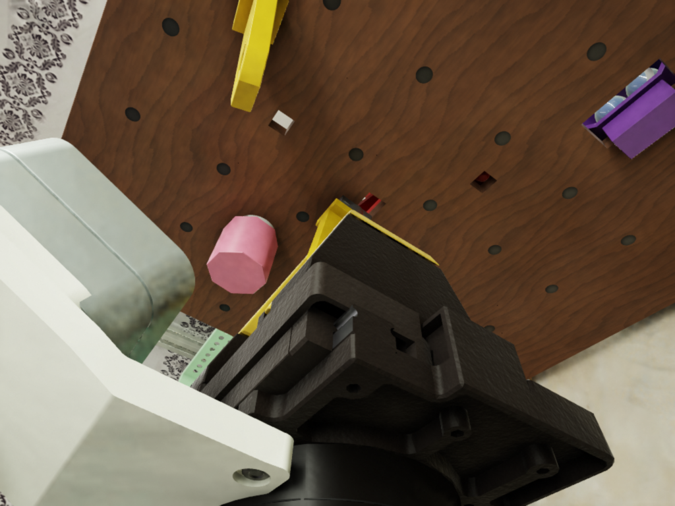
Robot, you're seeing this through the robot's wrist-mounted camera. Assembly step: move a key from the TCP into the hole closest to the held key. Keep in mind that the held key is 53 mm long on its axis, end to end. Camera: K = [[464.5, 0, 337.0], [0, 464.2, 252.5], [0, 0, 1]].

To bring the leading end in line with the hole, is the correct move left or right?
Right
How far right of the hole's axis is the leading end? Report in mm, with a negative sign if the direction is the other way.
-4.4
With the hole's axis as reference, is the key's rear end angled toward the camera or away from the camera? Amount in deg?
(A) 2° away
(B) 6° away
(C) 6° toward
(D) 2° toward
C
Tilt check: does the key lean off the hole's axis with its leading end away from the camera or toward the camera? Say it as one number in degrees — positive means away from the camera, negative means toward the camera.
6
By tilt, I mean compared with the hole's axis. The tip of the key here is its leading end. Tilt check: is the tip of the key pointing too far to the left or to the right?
right
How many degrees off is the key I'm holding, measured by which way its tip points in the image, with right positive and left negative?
5°
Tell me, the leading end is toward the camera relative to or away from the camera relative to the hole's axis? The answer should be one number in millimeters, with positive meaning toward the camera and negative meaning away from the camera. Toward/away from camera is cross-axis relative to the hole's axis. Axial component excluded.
2.7
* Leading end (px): (355, 208)
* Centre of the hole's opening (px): (365, 211)
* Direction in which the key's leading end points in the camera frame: [0.16, -0.57, 0.80]
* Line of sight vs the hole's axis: 36°
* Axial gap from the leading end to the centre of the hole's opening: 2.2 mm
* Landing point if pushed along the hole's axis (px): (355, 205)
